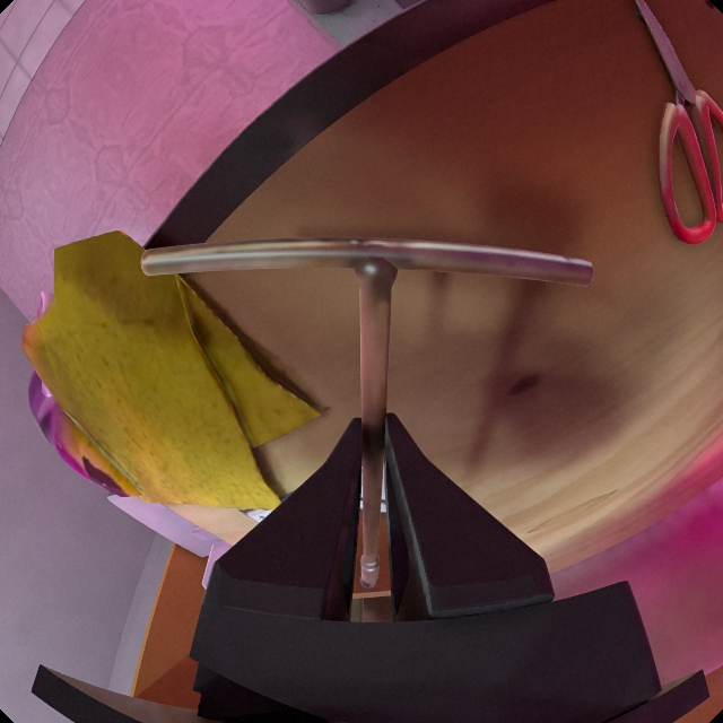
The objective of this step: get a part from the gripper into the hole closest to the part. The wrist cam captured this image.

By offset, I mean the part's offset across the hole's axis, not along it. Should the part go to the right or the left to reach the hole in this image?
The right

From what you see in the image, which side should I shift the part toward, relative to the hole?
The right

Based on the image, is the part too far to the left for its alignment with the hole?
Yes

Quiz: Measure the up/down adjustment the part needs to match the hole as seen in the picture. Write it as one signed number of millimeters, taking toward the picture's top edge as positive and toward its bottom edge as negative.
+6.1 mm

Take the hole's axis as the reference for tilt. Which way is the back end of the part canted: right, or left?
It's canted left.

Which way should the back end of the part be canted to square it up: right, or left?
It should be canted right.
